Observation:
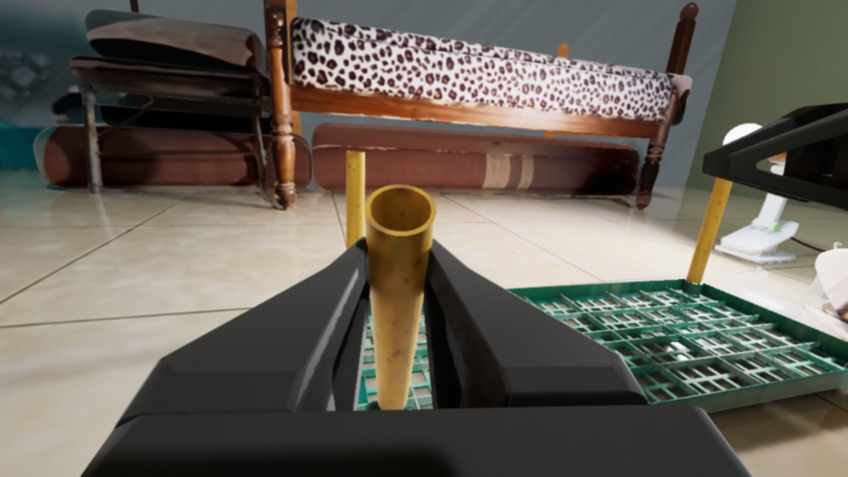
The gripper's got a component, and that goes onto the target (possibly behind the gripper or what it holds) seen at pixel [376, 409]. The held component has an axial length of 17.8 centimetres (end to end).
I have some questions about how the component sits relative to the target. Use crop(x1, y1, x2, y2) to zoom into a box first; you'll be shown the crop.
crop(320, 330, 450, 460)
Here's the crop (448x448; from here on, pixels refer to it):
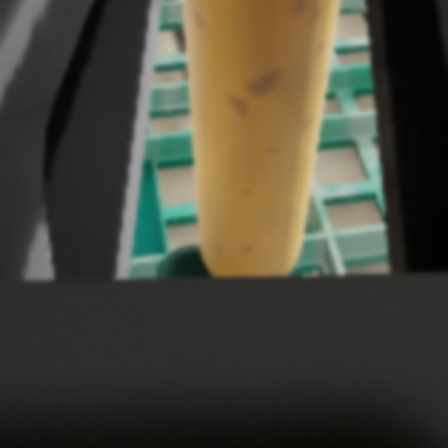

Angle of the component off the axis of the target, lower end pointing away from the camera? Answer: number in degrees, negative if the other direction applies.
33

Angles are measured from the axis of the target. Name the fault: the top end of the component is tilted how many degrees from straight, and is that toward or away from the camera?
33 degrees toward the camera

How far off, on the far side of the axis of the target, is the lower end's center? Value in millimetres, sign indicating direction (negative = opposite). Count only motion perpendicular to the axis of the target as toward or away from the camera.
-1.2

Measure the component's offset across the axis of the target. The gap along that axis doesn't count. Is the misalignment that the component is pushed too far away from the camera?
No

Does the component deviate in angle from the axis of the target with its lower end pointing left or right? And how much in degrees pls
right, 1°
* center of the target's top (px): (196, 274)
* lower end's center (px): (251, 237)
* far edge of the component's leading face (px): (252, 184)
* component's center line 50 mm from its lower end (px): (255, 146)
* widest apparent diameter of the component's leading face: 109 px
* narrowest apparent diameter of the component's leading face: 102 px
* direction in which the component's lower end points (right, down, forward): [-0.08, 0.64, 0.76]
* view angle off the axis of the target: 47°
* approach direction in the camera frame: [-0.06, 0.96, 0.29]
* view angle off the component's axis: 15°
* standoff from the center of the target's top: 9.6 mm
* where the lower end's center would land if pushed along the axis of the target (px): (249, 278)
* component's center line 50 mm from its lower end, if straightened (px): (261, 7)
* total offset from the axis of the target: 10.3 mm
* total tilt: 33°
